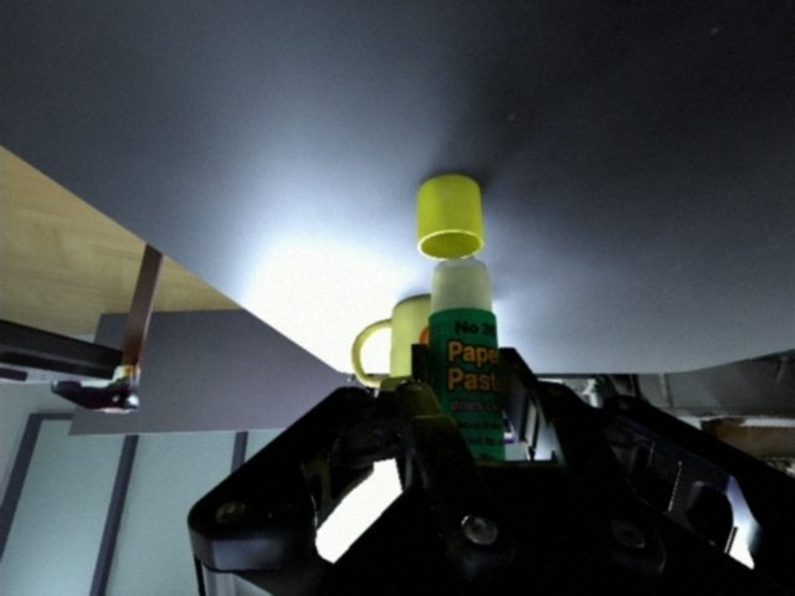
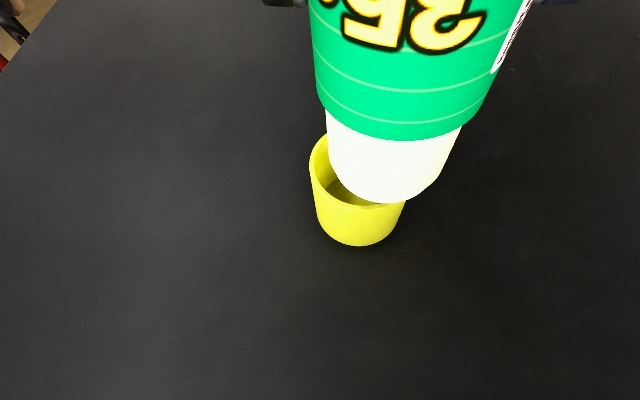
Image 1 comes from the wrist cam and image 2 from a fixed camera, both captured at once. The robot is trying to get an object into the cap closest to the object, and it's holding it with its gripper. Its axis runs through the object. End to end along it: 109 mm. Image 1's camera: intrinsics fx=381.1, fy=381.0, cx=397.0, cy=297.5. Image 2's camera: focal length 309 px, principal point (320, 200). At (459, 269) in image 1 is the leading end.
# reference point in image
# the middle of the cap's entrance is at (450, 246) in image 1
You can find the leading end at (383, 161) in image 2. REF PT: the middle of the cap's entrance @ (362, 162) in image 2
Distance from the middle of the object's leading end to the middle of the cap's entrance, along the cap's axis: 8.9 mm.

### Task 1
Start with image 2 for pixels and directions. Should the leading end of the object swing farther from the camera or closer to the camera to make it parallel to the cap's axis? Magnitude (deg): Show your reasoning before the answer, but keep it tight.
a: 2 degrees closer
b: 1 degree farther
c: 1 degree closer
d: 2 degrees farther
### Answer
If it were straight, the object would be seen about 36° from end-on
It's seen about 38° from end-on
Its back end leans 38 - 36 = 2° farther from the camera, so its leading end points closer to the camera
Answer: d
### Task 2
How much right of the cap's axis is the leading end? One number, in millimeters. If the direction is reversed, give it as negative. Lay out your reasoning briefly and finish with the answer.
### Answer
Leading end at (383, 161), cap at (362, 162)
Gap along the axis ≈ 8.9 mm
Pushed straight in, it lands at (379, 180)
Its miss has a component of 19.4 px right
Scale that way ≈ 3.61 px/mm
Offset = 19.4 / 3.61 = 5.4 mm
Answer: 5.4
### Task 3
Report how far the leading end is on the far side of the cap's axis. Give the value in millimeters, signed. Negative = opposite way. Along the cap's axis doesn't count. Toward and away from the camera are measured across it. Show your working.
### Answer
Image 2: leading end at (383, 161), cap at (362, 162)
Image 1: leading end at (459, 269), cap at (450, 246)
Let g be the gap along the axis, d the offset away from image 2's camera, and s the offset to the right in image 2
s ≈ 5.4 mm
In image 2 it looks 0.7 mm out along the axis: 0.58 g + 0.82 d - 0.04 s = 0.7
In image 1 it looks 10.8 mm out along the axis: 0.9 g - 0.43 d + 0.11 s = 10.8
Solving: g = 8.9 mm, d = -5.2 mm
Answer: -5.2
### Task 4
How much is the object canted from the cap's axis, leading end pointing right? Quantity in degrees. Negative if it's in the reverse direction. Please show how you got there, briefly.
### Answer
Leading end at (383, 161)
30 mm back along its center line: (402, 51)
If it were straight, that would be at (406, 55)
The difference has a component of 4.0 px left
At about 6.18 px/mm, that's 4.0 / 6.18 = 0.6 mm
Its back end leans asin(0.6 / 30) = 1° that way, so its leading end points right
Answer: 1
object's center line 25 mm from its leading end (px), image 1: (461, 319)
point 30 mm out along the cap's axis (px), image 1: (453, 308)
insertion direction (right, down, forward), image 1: [0.01, -0.95, 0.32]
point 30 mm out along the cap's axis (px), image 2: (372, 75)
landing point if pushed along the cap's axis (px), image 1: (459, 251)
